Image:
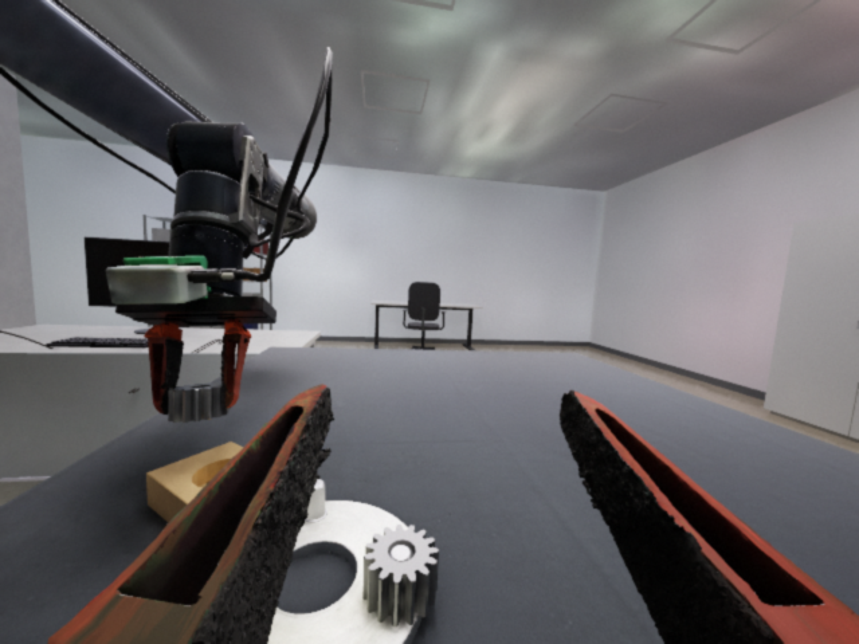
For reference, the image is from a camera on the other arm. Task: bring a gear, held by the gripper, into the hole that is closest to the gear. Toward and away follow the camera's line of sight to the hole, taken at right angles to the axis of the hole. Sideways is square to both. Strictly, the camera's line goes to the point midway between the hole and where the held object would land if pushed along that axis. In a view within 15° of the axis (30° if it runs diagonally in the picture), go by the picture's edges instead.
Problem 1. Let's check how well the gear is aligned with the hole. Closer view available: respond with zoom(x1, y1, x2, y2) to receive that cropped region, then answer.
zoom(100, 330, 280, 510)
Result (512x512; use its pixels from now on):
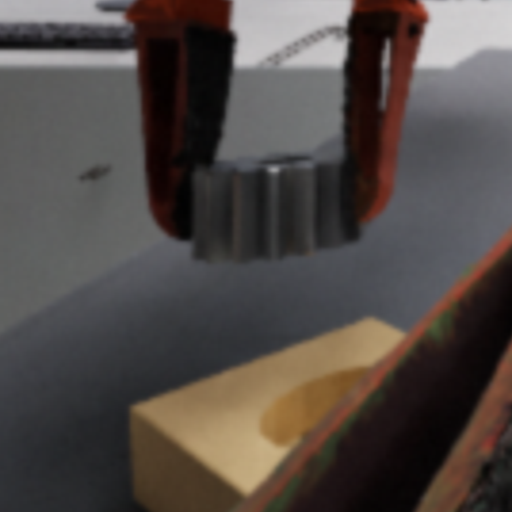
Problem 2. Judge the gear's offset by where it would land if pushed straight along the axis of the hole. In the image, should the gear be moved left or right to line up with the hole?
Right
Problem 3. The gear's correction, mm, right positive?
15.9 mm
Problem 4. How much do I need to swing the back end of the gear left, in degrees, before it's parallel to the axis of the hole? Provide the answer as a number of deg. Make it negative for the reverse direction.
2
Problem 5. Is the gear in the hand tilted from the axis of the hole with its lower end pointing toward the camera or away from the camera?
toward
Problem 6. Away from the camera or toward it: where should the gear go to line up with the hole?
Toward it
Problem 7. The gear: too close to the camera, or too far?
Too far
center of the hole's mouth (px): (351, 403)
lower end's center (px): (281, 245)
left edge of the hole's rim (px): (258, 425)
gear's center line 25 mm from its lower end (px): (282, 161)
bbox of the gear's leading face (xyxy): [192, 229, 364, 264]
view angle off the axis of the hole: 62°
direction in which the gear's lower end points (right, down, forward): [0.02, 1.00, -0.03]
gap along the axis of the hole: 38.0 mm
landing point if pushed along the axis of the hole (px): (285, 366)
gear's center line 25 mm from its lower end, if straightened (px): (279, 164)
